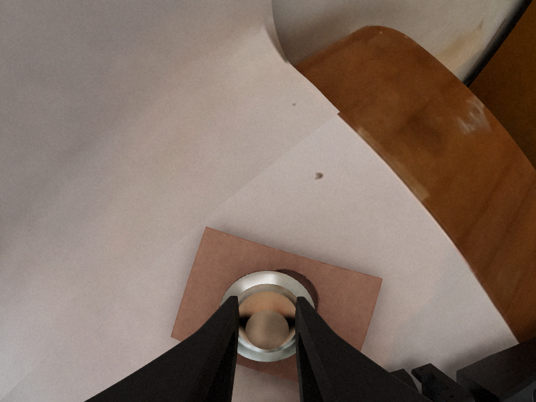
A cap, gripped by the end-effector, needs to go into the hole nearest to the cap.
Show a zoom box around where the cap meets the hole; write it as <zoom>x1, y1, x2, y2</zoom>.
<zoom>190, 230, 350, 390</zoom>
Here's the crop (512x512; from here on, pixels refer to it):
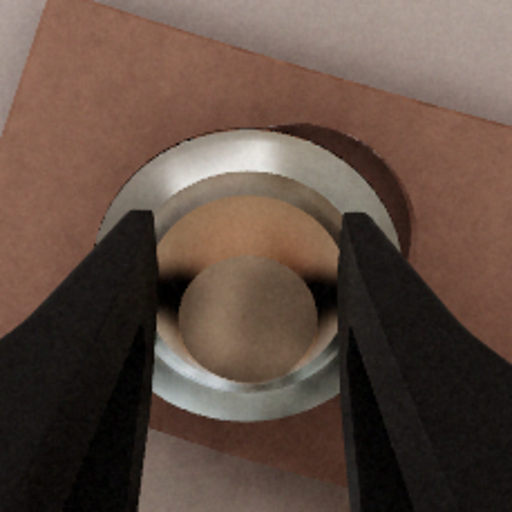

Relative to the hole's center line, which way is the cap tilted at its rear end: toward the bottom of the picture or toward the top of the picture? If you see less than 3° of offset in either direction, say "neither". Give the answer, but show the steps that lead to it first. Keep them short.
Leading end at (247, 278)
20 mm back along its center line: (247, 320)
If it were straight, that would be at (234, 304)
The difference has a component of 16.3 px toward the bottom of the picture
At about 7.63 px/mm, that's 16.3 / 7.63 = 2.1 mm
Its rear end leans asin(2.1 / 20) = 6° that way, so its leading end points toward the top of the picture
Final answer: Down

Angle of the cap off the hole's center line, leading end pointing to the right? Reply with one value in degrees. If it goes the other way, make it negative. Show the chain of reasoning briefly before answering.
Leading end at (247, 278)
20 mm back along its center line: (247, 320)
If it were straight, that would be at (234, 304)
The difference has a component of 13.1 px to the right
At about 8.07 px/mm, that's 13.1 / 8.07 = 1.6 mm
Its rear end leans asin(1.6 / 20) = 5° that way, so its leading end points to the left
Final answer: -5

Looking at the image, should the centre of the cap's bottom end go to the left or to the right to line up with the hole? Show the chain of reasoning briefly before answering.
Leading end at (247, 278), hole at (295, 243)
Gap along the axis ≈ 39.3 mm
Pushed straight in, it lands at (263, 245)
Its miss has a component of 32.7 px to the left
Scale that way ≈ 5.23 px/mm
Offset = 32.7 / 5.23 = 6.3 mm
Final answer: Right
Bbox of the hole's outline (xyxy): [174, 123, 417, 358]
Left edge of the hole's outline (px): (174, 241)
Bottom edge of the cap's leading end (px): (247, 415)
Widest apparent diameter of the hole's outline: 244 px
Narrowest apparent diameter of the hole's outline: 234 px
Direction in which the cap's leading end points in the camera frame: [-0.01, 0.16, 0.99]
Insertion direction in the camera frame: [0.07, 0.26, 0.96]
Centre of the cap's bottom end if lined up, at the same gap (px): (289, 275)
